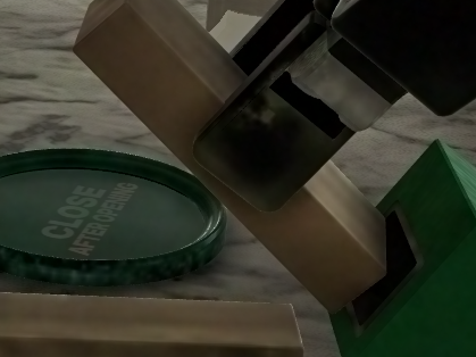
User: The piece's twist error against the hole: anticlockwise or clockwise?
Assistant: The twist error is clockwise.

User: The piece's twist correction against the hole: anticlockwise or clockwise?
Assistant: The twist correction is anticlockwise.

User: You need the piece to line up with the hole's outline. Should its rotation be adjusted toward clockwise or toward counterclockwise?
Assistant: It should be adjusted toward counterclockwise.

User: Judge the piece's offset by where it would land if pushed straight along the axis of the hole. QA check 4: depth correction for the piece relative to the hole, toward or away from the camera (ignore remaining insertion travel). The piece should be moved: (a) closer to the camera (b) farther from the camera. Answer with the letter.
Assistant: a

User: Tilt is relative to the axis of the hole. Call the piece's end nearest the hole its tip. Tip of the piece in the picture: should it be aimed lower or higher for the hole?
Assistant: higher

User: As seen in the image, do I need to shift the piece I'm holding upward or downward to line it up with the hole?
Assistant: upward

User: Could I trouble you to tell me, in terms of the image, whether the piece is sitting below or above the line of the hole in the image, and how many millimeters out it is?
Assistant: Below, 2.1 mm

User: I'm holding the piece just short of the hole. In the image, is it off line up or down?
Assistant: down
